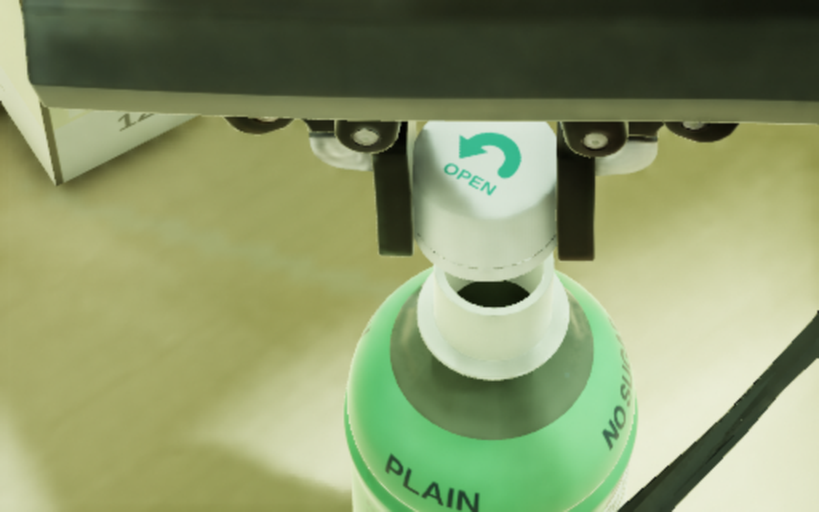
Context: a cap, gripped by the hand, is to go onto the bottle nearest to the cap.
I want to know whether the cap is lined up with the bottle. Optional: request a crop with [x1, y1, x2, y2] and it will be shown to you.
[300, 100, 660, 460]
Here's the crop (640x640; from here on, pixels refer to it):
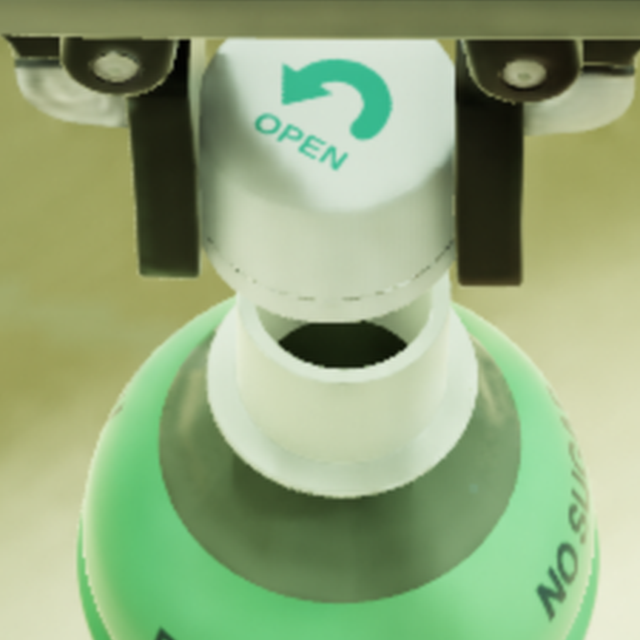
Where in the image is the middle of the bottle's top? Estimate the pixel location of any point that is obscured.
(343, 290)
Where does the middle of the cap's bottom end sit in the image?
(332, 210)
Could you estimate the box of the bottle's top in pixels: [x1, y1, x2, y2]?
[235, 198, 449, 383]
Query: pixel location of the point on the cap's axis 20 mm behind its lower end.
(329, 107)
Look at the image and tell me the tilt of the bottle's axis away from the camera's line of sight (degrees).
30°
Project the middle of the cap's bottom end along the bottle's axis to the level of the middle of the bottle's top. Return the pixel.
(330, 335)
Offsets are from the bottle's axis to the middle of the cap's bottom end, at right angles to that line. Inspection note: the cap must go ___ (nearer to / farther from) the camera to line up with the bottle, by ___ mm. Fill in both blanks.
Farther from, 6.1 mm
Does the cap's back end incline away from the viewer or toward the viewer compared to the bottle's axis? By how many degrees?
Away, 4°
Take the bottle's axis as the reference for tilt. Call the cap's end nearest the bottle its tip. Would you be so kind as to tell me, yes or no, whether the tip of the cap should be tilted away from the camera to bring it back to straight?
Yes
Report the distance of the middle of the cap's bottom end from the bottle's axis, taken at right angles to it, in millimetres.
6.2 mm
